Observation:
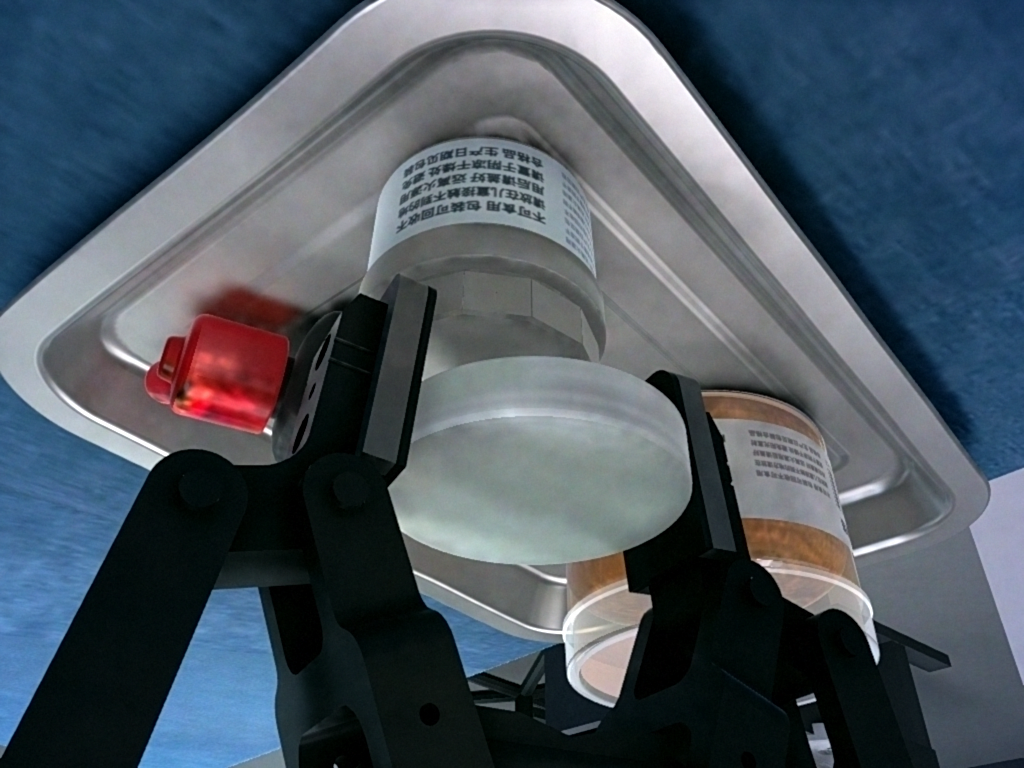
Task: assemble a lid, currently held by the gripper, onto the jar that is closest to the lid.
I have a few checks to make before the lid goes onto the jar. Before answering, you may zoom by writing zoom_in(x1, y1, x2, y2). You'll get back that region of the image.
zoom_in(160, 90, 790, 720)
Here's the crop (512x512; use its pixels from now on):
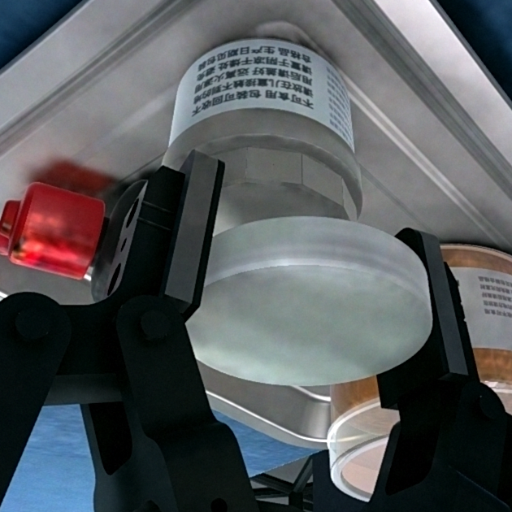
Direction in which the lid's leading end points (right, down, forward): [0.01, -0.82, 0.58]
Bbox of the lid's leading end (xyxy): [178, 214, 426, 345]
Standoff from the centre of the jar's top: 17.9 mm
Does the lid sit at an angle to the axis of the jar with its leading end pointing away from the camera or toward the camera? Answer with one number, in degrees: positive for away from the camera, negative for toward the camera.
-1
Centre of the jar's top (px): (259, 242)
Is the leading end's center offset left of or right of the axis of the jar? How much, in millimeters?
9.7 mm right
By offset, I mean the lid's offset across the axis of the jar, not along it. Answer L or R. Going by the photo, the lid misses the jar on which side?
R
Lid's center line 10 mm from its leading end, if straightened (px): (302, 330)
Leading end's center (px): (302, 289)
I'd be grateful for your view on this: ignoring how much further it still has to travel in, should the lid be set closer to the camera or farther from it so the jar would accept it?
farther
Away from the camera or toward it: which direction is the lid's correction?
Away from the camera.
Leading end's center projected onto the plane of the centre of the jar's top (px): (301, 222)
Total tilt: 1 deg
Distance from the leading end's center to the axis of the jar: 12.5 mm
